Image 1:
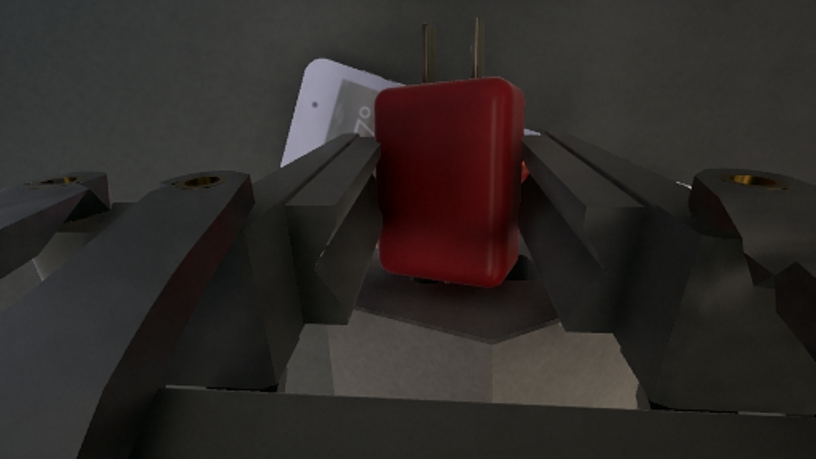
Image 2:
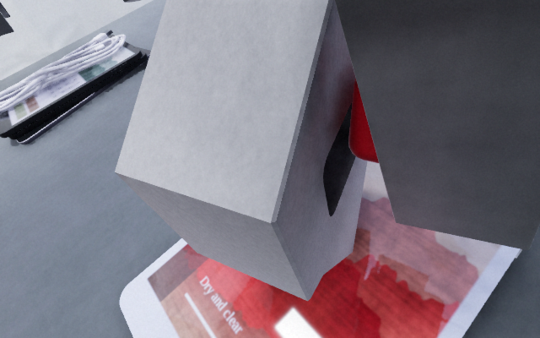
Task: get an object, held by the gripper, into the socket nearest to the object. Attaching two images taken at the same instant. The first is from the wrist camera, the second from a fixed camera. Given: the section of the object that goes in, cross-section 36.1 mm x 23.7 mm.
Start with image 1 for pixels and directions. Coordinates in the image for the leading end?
(448,271)
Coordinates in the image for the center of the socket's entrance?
(471,267)
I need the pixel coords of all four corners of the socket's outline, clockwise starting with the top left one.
(412,257), (525,253), (546,279), (407,283)
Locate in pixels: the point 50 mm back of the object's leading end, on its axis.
(447,82)
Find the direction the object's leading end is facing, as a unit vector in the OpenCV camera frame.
[0.03, 0.98, 0.22]
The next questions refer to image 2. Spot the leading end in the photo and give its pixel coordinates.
(365,98)
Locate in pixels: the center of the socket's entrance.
(347,148)
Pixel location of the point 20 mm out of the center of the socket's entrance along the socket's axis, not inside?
(419,161)
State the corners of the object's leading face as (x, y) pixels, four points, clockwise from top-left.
(351,70), (384,51), (375,117), (343,156)
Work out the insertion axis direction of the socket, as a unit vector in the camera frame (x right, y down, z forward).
[-0.87, -0.20, 0.45]
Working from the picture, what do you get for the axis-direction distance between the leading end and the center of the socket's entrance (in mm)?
3.5 mm
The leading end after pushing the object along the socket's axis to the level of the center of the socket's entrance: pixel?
(353,97)
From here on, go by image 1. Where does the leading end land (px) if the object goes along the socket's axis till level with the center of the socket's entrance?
(448,282)
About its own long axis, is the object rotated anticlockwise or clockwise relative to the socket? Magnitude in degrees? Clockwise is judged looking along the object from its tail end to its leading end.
Clockwise, 24°
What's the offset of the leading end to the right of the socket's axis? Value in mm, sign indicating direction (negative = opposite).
-6.9
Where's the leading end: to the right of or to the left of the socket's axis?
Left
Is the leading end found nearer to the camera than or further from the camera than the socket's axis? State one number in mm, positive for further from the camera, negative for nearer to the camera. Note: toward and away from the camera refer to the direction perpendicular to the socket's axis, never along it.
-13.7
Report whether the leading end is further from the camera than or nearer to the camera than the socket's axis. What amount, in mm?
Nearer, 13.7 mm
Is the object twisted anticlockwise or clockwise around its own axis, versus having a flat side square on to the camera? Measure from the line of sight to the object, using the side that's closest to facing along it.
Clockwise
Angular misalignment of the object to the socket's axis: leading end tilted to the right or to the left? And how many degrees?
Left, 2°
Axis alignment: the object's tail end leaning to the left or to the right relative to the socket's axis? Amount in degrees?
Right, 2°
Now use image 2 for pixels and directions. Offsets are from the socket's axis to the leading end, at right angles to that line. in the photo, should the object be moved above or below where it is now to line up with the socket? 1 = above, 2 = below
2
